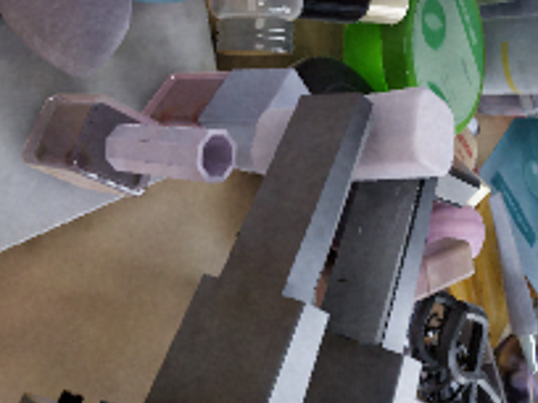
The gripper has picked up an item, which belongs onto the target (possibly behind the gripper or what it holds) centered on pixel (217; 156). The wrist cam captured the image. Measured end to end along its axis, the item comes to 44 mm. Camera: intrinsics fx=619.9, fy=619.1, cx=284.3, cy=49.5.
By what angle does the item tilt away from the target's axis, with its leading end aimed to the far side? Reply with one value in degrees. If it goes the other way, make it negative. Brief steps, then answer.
If it were straight, the item would be seen about 49° from end-on
It's seen about 47° from end-on
Its back end leans 49 - 47 = 2° to the near side, so its leading end points to the far side
Final answer: 2
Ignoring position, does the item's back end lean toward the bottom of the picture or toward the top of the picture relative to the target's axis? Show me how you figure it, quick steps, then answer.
Leading end at [276, 147]
30 mm back along its center line: [379, 136]
If it were straight, that would be at [381, 154]
The difference has a component of 18.1 px toward the top of the picture
At about 4.73 px/mm, that's 18.1 / 4.73 = 3.8 mm
Its back end leans asin(3.8 / 30) = 7° that way, so its leading end points toward the bottom of the picture
Final answer: Up
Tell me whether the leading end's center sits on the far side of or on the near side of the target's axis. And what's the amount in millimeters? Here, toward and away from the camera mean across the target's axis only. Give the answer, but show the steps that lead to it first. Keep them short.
Leading end at [276, 147], target at [217, 156]
Gap along the axis ≈ 16.3 mm
Pushed straight on, it lands at [229, 143]
Its miss has a component of 11.0 px to the far side
Scale that way ≈ 2.8 px/mm
Offset = 11.0 / 2.8 = 3.9 mm
Final answer: 3.9 mm to the far side
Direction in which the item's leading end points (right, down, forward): [-0.74, 0.18, 0.65]
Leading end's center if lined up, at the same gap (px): [264, 160]
